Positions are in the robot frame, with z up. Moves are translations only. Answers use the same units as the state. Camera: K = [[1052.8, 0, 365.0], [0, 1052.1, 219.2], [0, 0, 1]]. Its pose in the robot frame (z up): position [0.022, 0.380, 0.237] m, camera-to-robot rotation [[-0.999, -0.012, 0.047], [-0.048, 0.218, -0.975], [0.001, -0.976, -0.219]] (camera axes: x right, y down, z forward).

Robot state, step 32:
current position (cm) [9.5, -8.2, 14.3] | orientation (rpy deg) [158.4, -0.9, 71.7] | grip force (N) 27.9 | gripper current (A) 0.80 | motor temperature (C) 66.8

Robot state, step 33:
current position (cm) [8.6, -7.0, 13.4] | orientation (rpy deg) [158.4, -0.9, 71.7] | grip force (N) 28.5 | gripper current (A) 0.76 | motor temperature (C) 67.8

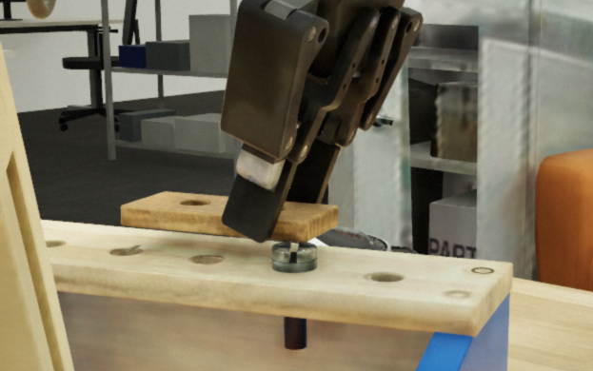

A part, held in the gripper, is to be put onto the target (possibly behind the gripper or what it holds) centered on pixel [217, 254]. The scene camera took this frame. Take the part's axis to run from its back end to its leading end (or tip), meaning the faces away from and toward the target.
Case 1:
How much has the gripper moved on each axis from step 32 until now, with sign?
[-0.9, 1.2, -0.9]
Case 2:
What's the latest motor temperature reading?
67.8 C
